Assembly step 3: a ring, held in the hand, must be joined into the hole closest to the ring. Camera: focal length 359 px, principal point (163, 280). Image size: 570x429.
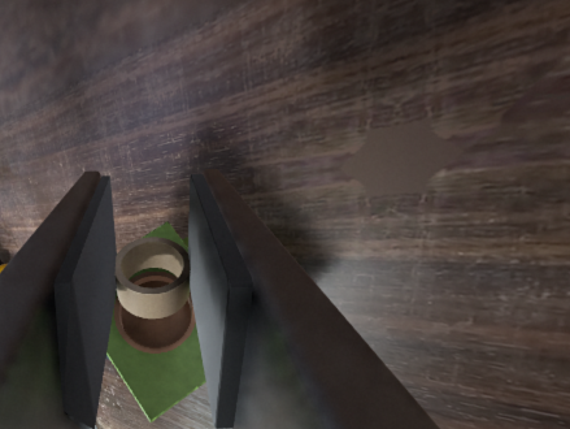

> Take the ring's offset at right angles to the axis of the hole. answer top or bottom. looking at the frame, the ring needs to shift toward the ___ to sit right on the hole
bottom
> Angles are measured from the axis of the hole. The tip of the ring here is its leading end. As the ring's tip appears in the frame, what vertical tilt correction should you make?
Tip tilted up
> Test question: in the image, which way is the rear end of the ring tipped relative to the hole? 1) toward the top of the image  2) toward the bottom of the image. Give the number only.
1
